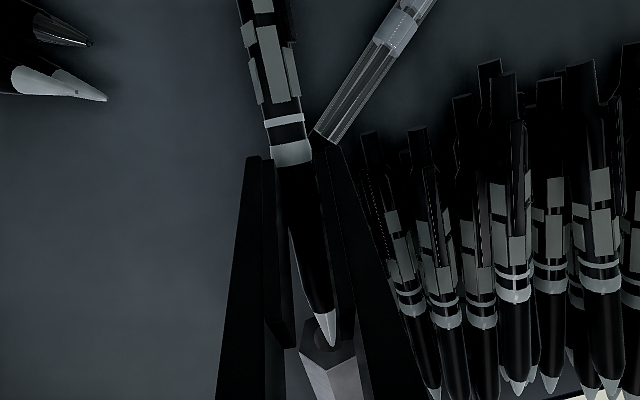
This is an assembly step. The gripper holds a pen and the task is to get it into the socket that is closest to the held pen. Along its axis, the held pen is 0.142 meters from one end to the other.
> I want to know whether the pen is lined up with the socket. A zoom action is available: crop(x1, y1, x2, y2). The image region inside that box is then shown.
crop(220, 220, 390, 390)
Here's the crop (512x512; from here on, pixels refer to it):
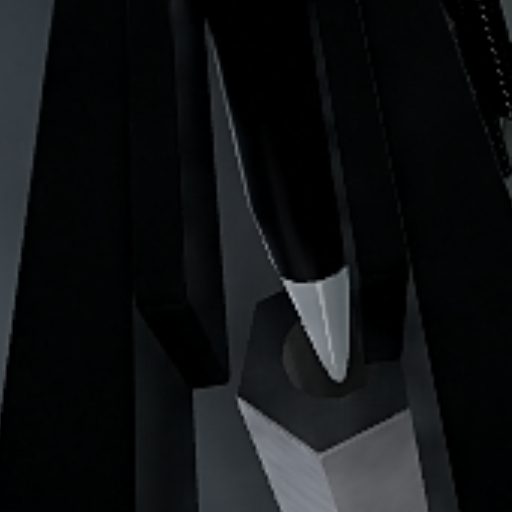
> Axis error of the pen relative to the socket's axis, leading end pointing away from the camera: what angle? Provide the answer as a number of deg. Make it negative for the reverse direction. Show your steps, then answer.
Leading end at (339, 376)
30 mm back along its center line: (286, 132)
If it were straight, that would be at (288, 199)
The difference has a component of 78.3 px away from the camera
At about 7.61 px/mm, that's 78.3 / 7.61 = 10.3 mm
Its rear end leans asin(10.3 / 30) = 20° that way, so its leading end points toward the camera
So: -20
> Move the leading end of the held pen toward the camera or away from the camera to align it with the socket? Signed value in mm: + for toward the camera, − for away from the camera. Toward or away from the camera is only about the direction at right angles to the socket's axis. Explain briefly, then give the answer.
Leading end at (339, 376), socket at (331, 349)
Gap along the axis ≈ 1.9 mm
Pushed straight in, it lands at (341, 386)
Its miss has a component of 37.6 px toward the camera
Scale that way ≈ 8.17 px/mm
Offset = 37.6 / 8.17 = 4.6 mm
So: -4.6
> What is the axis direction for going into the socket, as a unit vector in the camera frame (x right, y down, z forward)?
[0.18, 0.81, 0.56]
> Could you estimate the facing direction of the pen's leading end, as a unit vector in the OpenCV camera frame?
[0.19, 0.95, 0.23]
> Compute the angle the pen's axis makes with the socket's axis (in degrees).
20
